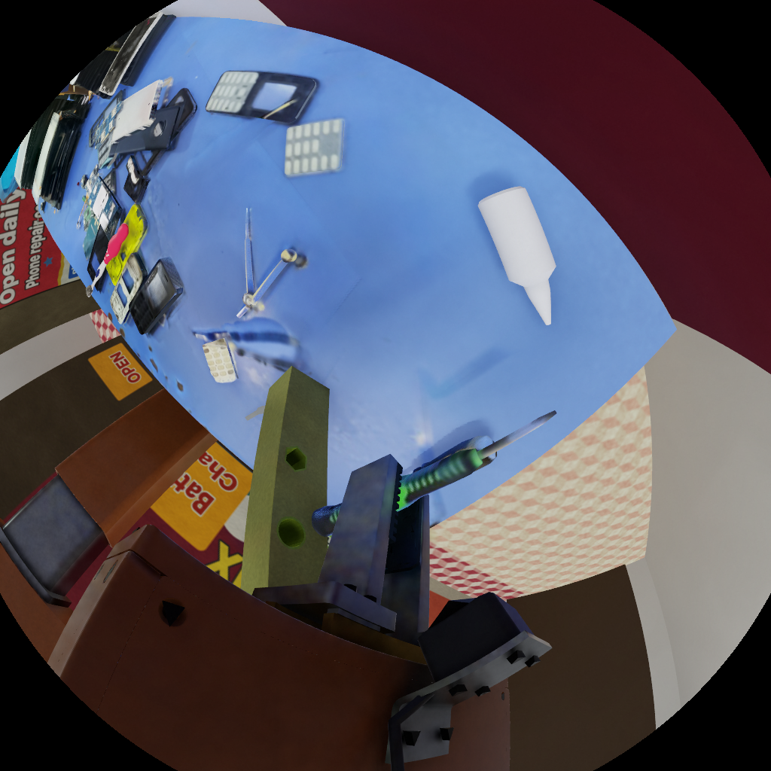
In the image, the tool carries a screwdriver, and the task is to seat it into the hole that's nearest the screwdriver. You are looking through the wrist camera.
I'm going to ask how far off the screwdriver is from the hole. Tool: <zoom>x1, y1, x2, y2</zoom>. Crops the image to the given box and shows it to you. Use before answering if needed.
<zoom>260, 480, 360, 580</zoom>
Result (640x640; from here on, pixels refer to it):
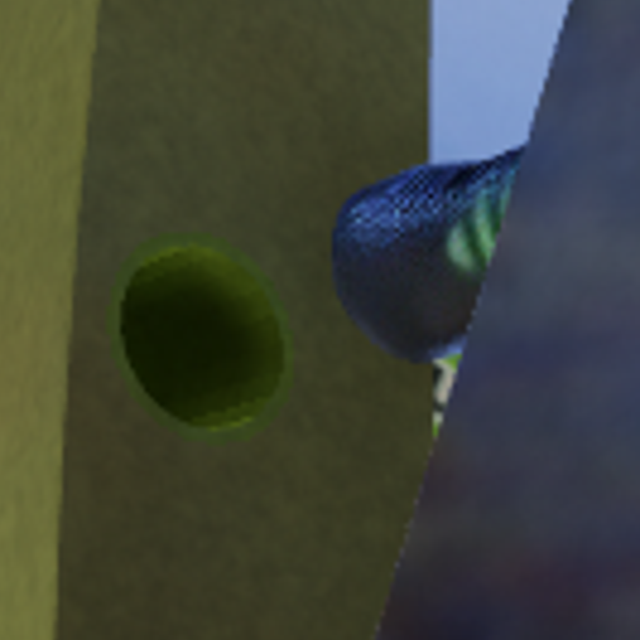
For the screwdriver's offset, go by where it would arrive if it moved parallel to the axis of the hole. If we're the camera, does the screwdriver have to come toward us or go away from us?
toward us
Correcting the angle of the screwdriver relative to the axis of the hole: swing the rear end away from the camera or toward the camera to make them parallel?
Toward
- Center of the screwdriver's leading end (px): (378, 281)
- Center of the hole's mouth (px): (203, 336)
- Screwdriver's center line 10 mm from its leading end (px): (462, 251)
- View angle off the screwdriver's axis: 48°
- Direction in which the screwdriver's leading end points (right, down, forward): [-0.81, 0.50, 0.32]
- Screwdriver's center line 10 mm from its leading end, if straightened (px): (451, 254)
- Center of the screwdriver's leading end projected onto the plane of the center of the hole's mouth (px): (229, 334)
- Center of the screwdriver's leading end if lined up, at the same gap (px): (351, 283)
